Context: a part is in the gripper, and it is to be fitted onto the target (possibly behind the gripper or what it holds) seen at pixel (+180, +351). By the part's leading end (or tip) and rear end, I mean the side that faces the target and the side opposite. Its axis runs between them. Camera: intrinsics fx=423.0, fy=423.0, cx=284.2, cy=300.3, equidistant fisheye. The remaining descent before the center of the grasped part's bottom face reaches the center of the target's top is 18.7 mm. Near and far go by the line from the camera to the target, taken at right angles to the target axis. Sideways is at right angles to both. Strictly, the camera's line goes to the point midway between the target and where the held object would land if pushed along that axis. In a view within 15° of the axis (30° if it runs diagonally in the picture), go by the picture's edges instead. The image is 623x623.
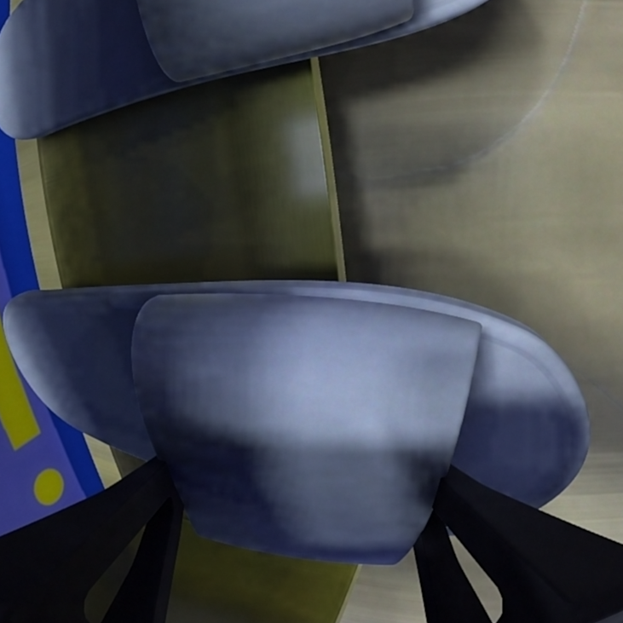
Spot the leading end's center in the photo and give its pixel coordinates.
[212, 397]
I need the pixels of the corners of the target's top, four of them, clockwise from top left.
[36, 142], [308, 44], [360, 559], [130, 501]
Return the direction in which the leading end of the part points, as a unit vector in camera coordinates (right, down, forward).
[0.38, -0.47, 0.80]
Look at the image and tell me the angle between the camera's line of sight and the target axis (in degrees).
44 degrees
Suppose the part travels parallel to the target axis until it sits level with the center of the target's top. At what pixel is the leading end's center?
[235, 376]
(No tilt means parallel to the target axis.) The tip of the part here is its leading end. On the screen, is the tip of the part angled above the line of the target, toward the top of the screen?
Yes
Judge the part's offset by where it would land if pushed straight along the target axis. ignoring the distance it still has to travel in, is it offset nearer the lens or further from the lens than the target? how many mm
nearer the lens, 17 mm
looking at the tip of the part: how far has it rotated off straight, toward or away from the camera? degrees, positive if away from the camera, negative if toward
-8°
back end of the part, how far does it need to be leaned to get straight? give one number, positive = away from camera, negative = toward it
-8°
